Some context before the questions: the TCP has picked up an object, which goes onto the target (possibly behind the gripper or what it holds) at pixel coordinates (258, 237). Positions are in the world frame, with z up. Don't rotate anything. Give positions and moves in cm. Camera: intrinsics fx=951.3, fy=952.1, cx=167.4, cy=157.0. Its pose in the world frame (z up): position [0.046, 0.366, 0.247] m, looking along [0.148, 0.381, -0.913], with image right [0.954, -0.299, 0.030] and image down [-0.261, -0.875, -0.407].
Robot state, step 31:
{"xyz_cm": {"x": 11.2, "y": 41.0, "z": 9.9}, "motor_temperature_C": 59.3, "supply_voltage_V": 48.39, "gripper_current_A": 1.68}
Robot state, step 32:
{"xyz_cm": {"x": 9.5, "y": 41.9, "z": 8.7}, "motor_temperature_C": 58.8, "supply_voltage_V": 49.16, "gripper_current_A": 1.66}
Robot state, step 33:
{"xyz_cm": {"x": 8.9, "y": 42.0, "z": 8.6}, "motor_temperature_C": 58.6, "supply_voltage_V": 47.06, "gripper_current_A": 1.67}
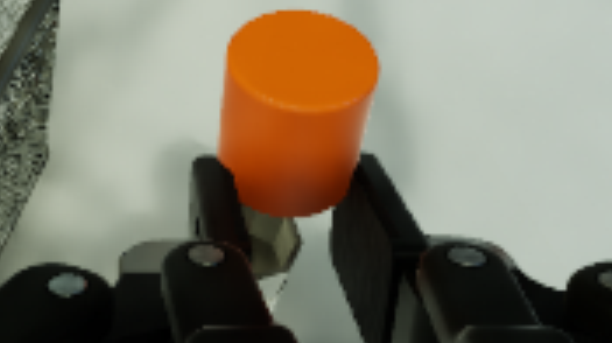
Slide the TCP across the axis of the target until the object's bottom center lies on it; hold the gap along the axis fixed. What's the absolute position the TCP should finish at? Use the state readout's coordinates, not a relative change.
{"x": 8.9, "y": 42.0, "z": 8.6}
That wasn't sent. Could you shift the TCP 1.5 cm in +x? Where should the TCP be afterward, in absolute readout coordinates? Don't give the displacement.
{"x": 10.4, "y": 42.0, "z": 8.6}
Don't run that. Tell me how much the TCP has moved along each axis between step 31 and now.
{"x": -2.3, "y": 1.0, "z": -1.3}
